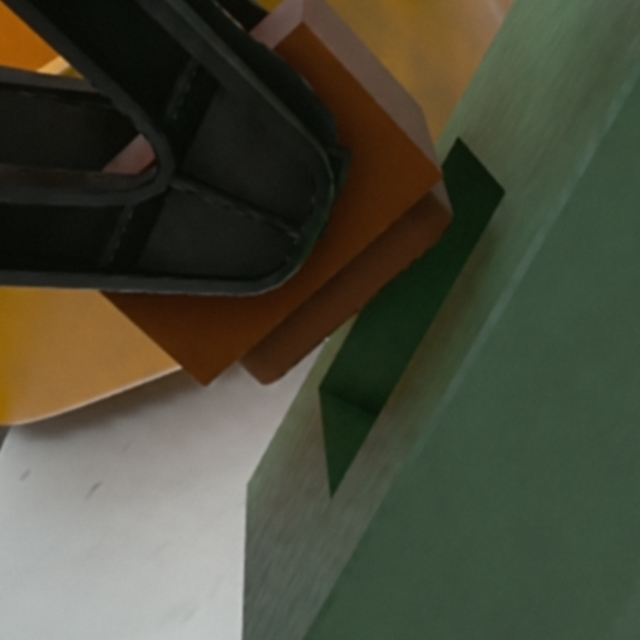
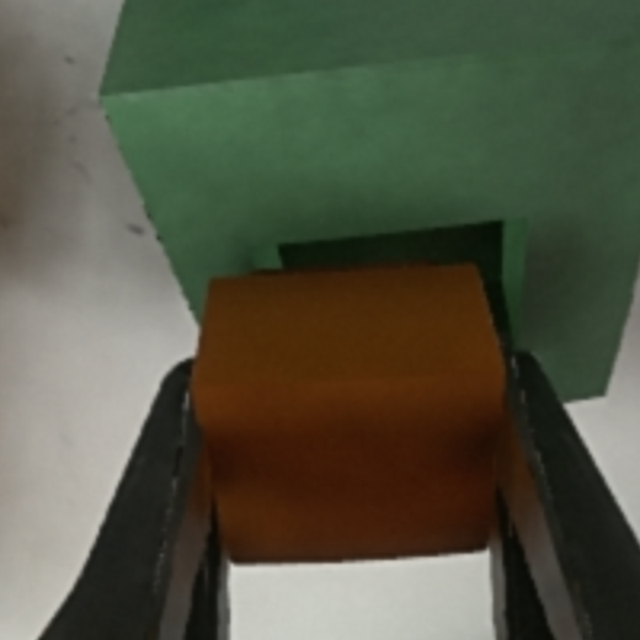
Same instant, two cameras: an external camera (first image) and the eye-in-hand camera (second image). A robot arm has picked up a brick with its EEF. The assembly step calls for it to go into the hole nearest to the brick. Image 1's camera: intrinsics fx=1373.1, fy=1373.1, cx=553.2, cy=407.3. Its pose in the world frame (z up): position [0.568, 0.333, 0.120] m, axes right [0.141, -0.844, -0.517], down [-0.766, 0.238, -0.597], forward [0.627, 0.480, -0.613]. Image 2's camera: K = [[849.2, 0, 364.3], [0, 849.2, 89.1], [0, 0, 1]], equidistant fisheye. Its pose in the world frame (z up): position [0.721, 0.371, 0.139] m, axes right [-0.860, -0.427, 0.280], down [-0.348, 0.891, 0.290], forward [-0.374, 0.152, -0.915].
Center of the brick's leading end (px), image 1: (355, 270)
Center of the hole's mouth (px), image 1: (399, 302)
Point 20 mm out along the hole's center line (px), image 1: (223, 212)
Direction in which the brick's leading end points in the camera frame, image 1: [0.63, 0.66, 0.40]
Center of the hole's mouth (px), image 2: (397, 310)
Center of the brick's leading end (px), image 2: (347, 345)
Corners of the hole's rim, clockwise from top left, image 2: (248, 247), (527, 216), (516, 357), (293, 381)
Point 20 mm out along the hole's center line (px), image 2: (410, 444)
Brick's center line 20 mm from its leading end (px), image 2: (352, 455)
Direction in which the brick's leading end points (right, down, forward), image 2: [-0.05, -0.39, 0.92]
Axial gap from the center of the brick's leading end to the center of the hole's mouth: 4.4 mm
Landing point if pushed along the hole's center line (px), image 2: (345, 317)
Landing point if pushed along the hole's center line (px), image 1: (391, 289)

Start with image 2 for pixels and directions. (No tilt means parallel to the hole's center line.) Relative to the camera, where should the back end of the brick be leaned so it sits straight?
Away from the camera

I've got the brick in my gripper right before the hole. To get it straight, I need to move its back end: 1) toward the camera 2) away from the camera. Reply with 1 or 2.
2

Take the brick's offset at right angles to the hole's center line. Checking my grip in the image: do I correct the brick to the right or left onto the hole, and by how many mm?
Right, 7.1 mm

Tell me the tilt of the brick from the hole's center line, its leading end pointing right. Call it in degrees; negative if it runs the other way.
0

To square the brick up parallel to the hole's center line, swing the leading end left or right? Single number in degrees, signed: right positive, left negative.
0

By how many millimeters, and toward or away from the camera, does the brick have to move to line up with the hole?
0.9 mm toward the camera.

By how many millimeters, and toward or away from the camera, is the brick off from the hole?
0.9 mm away from the camera.

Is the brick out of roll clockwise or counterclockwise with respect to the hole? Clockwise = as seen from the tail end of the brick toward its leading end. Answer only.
Clockwise

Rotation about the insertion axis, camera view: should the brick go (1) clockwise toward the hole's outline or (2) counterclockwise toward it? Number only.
2

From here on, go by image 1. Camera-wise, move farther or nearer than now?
Nearer

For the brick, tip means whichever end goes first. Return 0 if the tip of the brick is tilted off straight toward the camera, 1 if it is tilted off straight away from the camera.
1

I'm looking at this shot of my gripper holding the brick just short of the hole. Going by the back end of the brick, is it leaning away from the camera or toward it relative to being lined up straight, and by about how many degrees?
Toward the camera, 5°

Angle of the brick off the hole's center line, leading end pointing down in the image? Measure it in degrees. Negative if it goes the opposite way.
+18

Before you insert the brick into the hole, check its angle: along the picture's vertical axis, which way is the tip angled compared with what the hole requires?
Down
